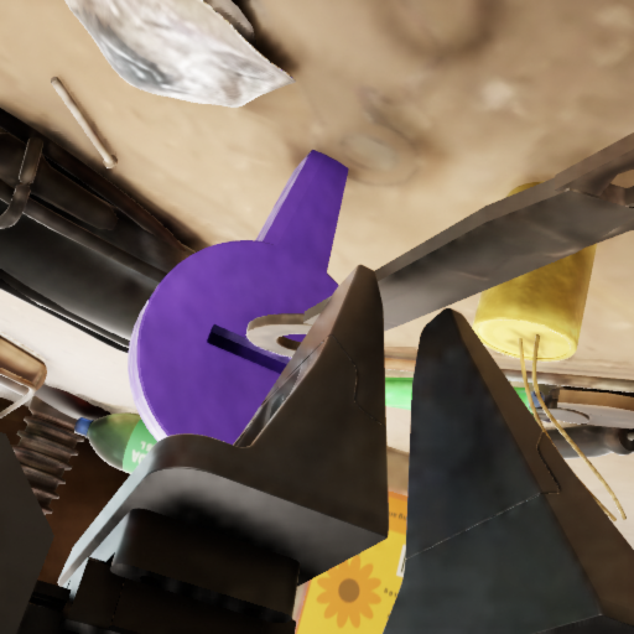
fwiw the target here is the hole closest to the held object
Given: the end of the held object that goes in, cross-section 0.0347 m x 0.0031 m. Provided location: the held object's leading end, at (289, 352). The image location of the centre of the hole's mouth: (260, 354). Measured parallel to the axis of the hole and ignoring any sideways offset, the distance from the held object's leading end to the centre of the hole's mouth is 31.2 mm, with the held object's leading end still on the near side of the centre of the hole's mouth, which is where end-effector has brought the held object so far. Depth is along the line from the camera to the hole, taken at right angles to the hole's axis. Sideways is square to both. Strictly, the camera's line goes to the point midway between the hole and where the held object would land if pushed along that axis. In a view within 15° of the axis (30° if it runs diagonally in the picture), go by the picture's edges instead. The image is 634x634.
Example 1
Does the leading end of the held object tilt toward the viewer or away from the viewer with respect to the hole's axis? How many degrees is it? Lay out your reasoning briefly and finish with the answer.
If it were straight, the held object would be seen about 23° from end-on
It's seen about 24° from end-on
Its tail end leans 24 - 23 = 1° away from the viewer, so its leading end points toward the viewer
Final answer: 1 degree toward

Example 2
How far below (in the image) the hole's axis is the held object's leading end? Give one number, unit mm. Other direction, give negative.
3.8

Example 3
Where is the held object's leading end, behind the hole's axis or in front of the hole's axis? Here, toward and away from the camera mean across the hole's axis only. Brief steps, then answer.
Leading end at (289, 352), hole at (260, 354)
Gap along the axis ≈ 31.2 mm
Pushed straight in, it lands at (259, 367)
Its miss has a component of 6.6 px toward the viewer
Scale that way ≈ 2.67 px/mm
Offset = 6.6 / 2.67 = 2.5 mm
Final answer: in front

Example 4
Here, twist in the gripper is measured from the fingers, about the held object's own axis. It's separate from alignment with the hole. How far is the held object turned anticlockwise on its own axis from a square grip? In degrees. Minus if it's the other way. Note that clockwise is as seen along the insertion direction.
11

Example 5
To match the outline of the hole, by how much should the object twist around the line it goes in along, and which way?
Clockwise, 11°.

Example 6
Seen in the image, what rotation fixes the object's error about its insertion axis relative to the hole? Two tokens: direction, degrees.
clockwise 11

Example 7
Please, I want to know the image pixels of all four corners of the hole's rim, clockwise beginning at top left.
(213, 323), (311, 366), (304, 384), (206, 342)

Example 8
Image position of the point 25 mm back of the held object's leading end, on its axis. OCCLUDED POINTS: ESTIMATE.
(322, 336)

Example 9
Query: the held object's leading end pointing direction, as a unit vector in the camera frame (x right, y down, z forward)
[-0.41, 0.22, 0.89]

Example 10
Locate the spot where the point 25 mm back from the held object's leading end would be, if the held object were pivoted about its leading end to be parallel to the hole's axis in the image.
(320, 337)

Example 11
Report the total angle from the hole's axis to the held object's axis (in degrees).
2
